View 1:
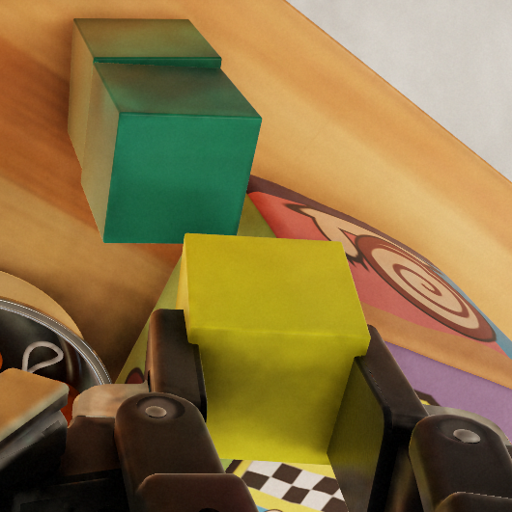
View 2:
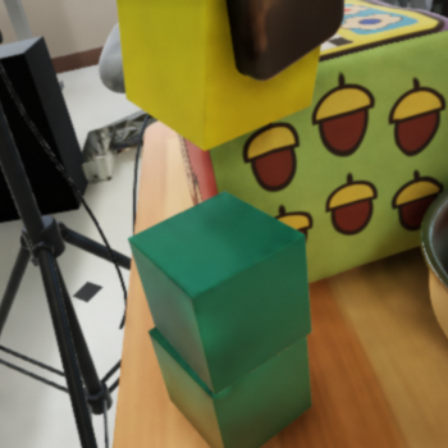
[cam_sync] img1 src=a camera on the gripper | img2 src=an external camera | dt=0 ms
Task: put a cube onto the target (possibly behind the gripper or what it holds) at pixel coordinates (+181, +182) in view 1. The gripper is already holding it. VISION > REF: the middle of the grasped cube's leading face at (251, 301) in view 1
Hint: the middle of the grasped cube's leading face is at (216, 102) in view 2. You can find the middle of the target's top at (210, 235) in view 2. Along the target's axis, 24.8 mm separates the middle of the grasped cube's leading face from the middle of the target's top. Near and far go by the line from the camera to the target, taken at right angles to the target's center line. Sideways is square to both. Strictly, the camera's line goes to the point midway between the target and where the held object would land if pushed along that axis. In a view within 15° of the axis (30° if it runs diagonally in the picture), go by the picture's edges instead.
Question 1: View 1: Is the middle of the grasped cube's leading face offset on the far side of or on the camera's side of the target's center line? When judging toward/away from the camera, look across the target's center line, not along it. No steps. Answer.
far side
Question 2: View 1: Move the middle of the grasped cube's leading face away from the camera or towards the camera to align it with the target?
towards
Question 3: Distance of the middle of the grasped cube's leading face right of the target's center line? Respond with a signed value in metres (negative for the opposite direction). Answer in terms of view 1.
0.000
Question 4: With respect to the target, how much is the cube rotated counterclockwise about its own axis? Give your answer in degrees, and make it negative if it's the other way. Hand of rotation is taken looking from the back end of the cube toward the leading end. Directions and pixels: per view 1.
4
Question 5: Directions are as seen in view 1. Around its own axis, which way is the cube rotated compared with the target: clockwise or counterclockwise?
counterclockwise
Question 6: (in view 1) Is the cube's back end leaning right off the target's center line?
no
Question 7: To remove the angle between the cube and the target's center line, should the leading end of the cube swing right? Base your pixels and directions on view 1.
no
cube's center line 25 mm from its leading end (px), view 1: (264, 387)
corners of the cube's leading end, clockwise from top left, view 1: (184, 232), (342, 241), (311, 364), (169, 355)
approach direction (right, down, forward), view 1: [-0.16, -0.58, 0.80]
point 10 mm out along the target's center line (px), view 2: (203, 197)
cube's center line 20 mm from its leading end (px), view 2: (219, 7)
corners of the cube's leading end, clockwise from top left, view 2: (125, 98), (224, 64), (311, 105), (204, 151)
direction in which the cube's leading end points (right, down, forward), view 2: [0.04, 0.75, 0.66]
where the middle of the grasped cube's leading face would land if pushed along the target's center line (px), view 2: (231, 197)
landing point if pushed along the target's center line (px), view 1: (215, 239)
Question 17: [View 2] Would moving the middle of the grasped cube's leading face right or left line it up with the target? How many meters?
left, 0.006 m
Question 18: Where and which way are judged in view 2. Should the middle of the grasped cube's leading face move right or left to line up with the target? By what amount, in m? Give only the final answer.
left, 0.006 m
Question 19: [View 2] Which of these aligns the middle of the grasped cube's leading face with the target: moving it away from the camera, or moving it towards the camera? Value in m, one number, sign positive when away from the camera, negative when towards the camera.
-0.015
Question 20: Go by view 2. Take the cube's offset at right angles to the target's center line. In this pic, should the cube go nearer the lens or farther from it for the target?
Nearer
